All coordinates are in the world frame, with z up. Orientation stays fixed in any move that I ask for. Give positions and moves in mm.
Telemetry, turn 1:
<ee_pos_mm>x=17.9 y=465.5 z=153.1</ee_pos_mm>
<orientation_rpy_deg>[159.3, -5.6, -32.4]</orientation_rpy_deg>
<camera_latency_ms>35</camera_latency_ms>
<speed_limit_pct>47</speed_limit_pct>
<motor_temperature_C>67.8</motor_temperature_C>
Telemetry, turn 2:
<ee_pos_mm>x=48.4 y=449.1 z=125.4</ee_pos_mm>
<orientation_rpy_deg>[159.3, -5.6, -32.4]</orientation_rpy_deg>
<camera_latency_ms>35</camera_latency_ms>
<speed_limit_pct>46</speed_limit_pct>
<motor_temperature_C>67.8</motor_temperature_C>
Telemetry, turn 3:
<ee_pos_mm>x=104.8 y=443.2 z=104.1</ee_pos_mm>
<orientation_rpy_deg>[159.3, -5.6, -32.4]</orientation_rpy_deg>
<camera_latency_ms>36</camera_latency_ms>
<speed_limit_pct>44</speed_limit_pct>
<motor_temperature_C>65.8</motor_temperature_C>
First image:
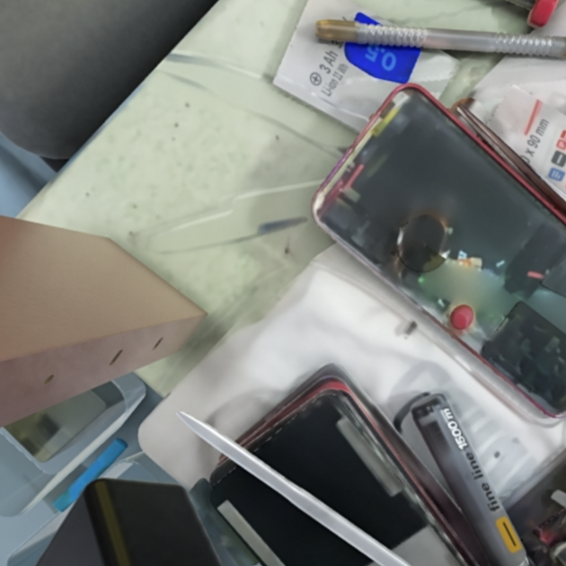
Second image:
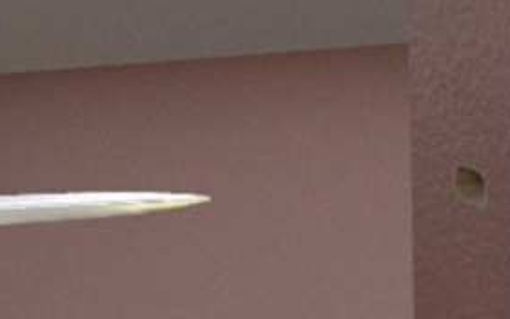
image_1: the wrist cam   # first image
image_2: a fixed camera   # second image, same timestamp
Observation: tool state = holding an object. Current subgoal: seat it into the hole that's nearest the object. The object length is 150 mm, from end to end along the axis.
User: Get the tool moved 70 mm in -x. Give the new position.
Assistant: x=34.8 y=443.2 z=104.1
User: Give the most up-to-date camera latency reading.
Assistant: 36 ms
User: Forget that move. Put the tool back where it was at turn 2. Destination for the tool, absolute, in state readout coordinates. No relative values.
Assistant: x=48.4 y=449.1 z=125.4
